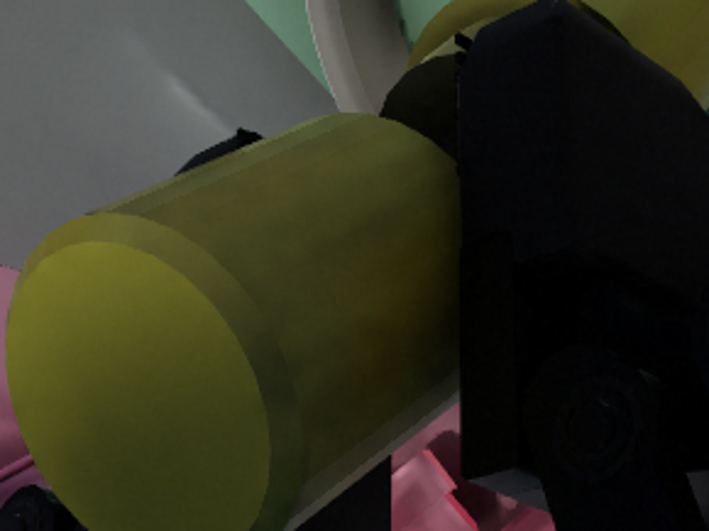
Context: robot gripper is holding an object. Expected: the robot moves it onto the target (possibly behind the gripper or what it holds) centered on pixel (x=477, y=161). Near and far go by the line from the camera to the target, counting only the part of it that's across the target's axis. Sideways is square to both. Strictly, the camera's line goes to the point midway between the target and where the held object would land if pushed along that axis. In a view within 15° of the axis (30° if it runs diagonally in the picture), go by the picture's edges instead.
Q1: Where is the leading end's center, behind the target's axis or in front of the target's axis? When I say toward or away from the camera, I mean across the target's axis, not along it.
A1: Behind

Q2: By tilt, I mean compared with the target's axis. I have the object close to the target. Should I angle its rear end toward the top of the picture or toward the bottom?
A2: Bottom

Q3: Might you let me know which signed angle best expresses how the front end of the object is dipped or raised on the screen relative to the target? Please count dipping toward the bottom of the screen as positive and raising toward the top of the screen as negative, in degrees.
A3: +8°

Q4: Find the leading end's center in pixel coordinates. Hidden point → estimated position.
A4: (369, 266)

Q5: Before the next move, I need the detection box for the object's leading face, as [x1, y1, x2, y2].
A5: [243, 112, 510, 414]

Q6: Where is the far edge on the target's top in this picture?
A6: (409, 226)

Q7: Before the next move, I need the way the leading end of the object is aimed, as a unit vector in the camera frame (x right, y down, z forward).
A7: [0.55, -0.22, 0.81]

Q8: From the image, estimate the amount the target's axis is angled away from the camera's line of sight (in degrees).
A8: 32°

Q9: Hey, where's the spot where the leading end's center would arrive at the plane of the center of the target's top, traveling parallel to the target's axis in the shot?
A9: (450, 189)

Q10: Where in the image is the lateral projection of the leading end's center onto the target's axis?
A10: (398, 236)

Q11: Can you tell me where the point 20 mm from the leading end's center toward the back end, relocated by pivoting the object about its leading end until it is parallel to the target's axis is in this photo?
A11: (210, 418)
